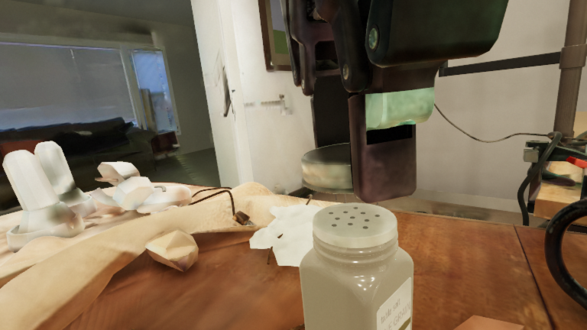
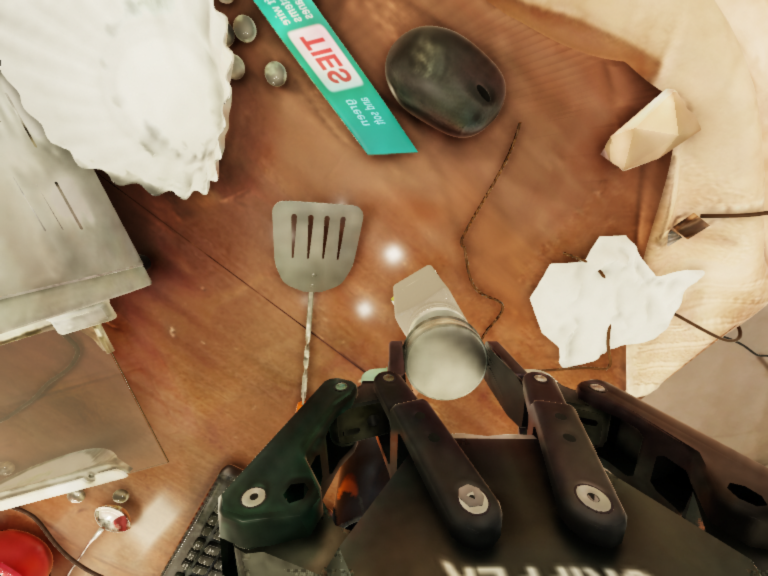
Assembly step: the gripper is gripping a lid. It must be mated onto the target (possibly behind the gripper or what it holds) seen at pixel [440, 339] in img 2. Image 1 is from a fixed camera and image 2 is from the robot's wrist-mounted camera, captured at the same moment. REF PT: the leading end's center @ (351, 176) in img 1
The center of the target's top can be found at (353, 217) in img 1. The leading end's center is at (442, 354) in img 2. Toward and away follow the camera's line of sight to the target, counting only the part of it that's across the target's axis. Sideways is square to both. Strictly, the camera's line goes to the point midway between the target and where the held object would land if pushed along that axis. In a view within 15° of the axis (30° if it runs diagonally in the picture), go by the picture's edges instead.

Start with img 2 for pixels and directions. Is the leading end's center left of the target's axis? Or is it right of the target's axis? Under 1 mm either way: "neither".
Left
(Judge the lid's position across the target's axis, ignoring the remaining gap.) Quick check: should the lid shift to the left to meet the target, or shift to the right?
It should shift to the right.
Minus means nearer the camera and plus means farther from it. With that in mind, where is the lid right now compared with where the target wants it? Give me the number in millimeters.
-2.2 mm
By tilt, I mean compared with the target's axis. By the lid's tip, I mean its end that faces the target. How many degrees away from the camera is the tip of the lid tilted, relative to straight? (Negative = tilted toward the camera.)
2°
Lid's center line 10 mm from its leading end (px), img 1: (349, 154)
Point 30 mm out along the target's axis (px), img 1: (350, 155)
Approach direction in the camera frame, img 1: [0.09, 0.97, 0.23]
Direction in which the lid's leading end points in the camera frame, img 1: [0.13, 0.96, 0.25]
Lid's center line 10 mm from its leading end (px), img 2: (445, 362)
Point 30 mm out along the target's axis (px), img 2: (450, 364)
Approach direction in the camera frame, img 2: [0.00, -0.26, 0.97]
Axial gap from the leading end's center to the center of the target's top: 21.2 mm
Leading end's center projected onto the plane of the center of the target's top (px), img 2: (435, 337)
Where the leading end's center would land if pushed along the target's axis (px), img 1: (353, 219)
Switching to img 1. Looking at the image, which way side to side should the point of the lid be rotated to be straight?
Left
